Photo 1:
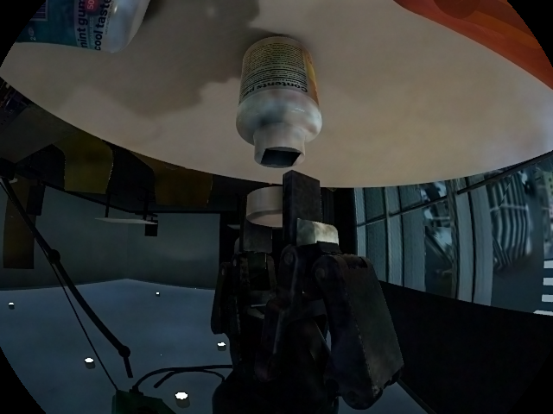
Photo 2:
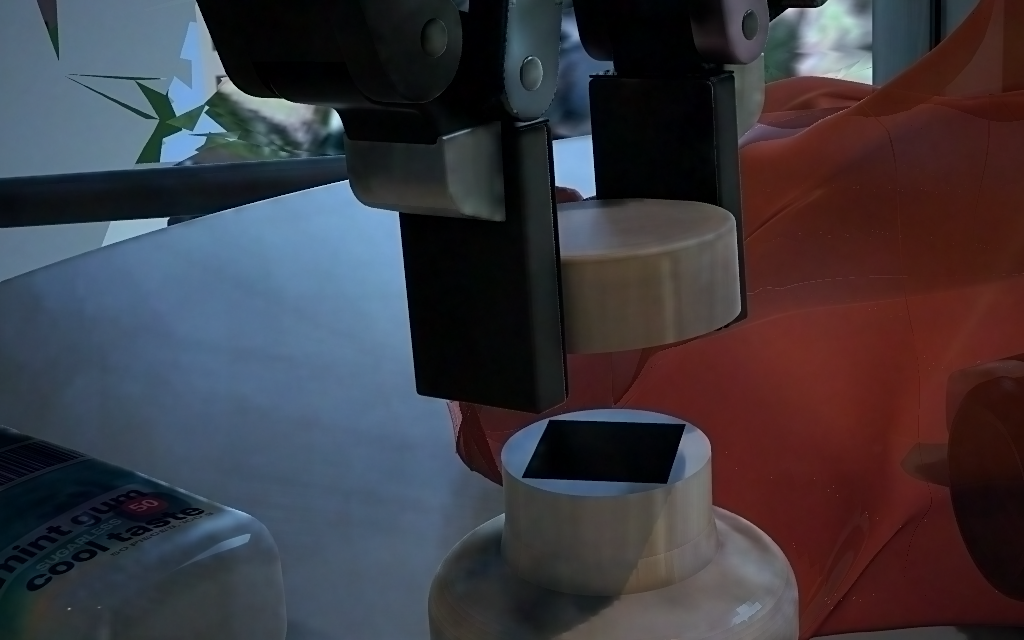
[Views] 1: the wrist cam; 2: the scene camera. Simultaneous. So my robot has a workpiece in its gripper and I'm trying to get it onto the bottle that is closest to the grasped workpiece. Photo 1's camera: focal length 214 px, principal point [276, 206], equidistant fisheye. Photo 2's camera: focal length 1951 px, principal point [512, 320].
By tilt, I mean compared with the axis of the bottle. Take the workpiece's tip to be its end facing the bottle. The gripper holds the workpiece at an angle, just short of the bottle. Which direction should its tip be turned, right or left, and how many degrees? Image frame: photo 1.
Left, 2 degrees
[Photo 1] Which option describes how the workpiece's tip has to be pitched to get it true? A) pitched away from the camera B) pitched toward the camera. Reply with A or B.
B
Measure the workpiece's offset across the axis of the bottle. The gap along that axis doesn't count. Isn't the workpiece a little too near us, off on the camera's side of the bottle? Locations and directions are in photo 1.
No
